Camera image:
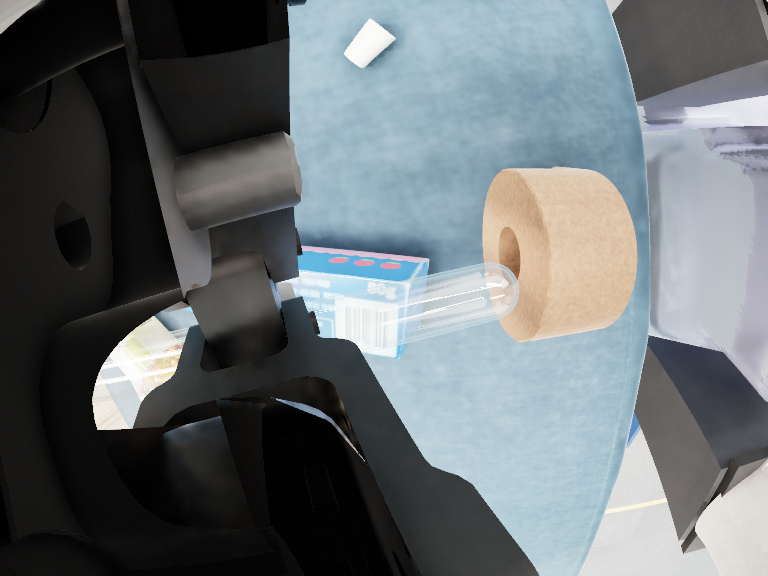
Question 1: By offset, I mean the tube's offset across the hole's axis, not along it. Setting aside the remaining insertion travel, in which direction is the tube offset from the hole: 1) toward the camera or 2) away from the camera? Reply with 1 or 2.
1

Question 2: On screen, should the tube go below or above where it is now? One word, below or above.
above

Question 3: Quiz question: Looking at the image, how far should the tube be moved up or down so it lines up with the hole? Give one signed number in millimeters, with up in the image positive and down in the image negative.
+10.8 mm

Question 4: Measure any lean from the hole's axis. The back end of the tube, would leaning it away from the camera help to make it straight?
Yes

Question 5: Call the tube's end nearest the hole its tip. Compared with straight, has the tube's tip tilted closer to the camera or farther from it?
Farther from the camera.

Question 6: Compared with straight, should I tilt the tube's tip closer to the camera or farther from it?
Closer to the camera.

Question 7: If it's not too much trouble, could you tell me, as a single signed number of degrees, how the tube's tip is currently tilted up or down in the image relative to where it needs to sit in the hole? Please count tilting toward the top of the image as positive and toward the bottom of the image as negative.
+6.5°

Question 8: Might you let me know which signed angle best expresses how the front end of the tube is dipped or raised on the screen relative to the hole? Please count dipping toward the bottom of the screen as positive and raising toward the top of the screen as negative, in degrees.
-6.5°

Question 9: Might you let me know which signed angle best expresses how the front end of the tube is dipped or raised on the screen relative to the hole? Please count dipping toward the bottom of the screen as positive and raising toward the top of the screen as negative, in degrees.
-6.5°
